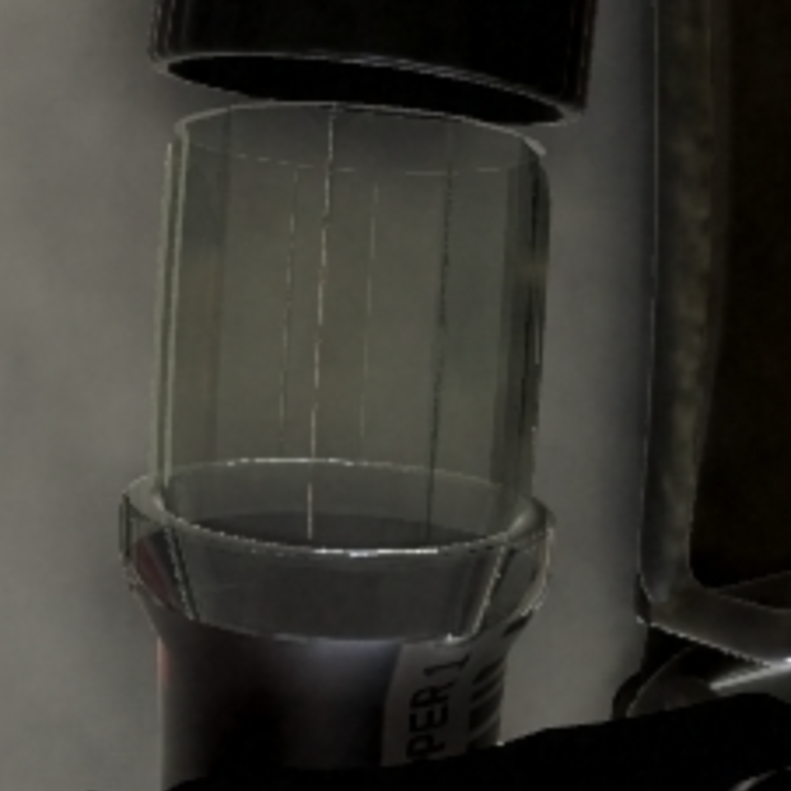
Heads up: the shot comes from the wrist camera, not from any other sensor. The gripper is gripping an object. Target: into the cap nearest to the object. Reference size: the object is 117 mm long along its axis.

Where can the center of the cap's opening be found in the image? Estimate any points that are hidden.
(365, 92)
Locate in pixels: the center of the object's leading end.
(359, 142)
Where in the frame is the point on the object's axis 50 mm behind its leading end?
(332, 637)
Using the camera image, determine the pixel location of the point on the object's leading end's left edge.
(173, 133)
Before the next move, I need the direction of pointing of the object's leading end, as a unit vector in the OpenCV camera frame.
[0.06, -1.00, -0.01]
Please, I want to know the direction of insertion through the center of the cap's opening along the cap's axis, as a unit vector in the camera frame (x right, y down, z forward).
[0.12, -0.98, -0.12]
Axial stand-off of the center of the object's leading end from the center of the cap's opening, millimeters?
5.0 mm
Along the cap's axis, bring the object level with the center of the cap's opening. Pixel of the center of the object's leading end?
(365, 92)
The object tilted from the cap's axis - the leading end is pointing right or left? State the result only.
Left
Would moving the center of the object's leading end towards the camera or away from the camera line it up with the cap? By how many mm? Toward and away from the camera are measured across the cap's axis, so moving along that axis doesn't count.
Unclear from this view: somewhere between 2.0 mm towards and 11.0 mm away. A closer look or another angle would help.
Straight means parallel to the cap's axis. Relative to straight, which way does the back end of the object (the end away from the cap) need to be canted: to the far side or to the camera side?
Far side
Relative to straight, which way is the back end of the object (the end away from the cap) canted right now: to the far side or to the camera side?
Camera side
